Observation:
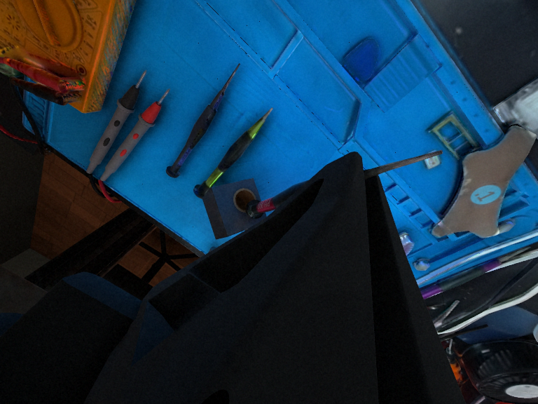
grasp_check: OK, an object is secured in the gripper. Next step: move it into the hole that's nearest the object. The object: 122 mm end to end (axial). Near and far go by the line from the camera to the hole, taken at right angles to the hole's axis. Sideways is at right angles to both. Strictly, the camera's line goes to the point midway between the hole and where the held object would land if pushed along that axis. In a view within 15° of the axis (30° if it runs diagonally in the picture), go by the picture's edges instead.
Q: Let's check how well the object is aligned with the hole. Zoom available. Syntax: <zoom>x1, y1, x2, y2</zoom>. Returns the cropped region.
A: <zoom>200, 150, 300, 250</zoom>
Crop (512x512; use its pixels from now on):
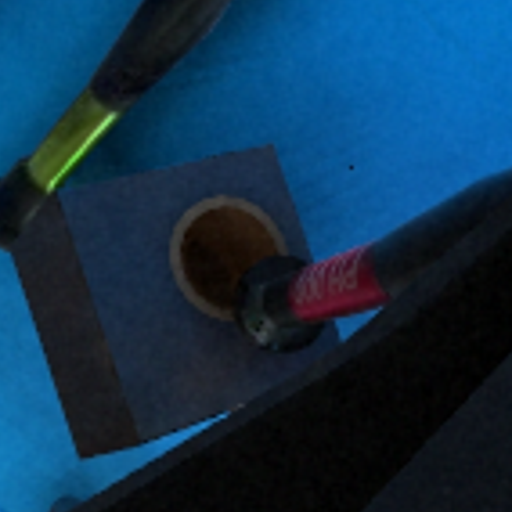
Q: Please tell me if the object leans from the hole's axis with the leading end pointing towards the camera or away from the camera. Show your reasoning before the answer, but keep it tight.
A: If it were straight, the object would be seen about 27° from end-on
It's seen about 22° from end-on
Its rear end leans 27 - 22 = 5° towards the camera, so its leading end points away from the camera
So: away
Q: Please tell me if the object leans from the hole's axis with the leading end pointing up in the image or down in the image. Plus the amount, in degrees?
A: 3 deg up
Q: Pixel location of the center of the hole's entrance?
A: (231, 258)
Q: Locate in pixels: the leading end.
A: (274, 306)
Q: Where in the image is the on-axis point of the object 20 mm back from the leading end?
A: (327, 290)
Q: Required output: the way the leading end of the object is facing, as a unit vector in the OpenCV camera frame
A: [-0.44, 0.15, 0.89]
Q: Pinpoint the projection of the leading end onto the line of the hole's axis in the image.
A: (240, 252)
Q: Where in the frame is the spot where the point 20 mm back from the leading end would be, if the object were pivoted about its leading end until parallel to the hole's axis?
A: (333, 278)
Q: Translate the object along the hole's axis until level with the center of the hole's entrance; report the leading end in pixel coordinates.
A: (264, 310)
